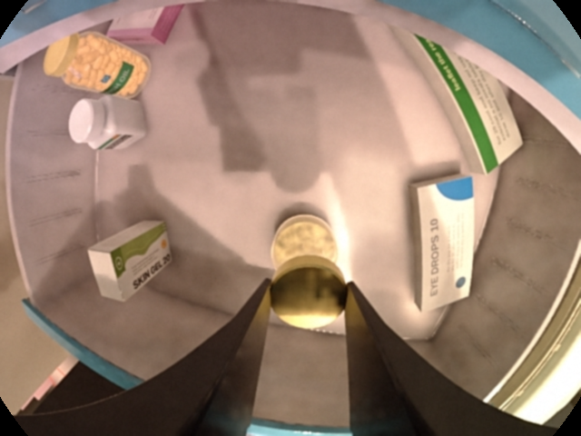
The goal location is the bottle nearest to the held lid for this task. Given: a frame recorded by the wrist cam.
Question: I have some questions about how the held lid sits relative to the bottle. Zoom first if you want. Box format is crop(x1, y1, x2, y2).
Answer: crop(230, 230, 360, 360)
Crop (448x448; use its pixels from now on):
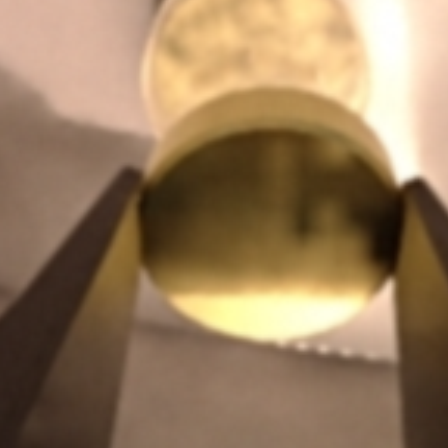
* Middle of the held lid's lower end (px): x=270, y=201
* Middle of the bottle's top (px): x=257, y=140
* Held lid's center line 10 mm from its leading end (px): x=270, y=242
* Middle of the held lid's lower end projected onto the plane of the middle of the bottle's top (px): x=268, y=116
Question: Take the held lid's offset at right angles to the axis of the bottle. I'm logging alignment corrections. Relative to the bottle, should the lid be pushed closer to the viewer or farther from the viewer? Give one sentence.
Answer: It should be pushed farther from the viewer.
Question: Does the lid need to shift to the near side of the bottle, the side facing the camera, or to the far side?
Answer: far
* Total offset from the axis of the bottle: 5.3 mm
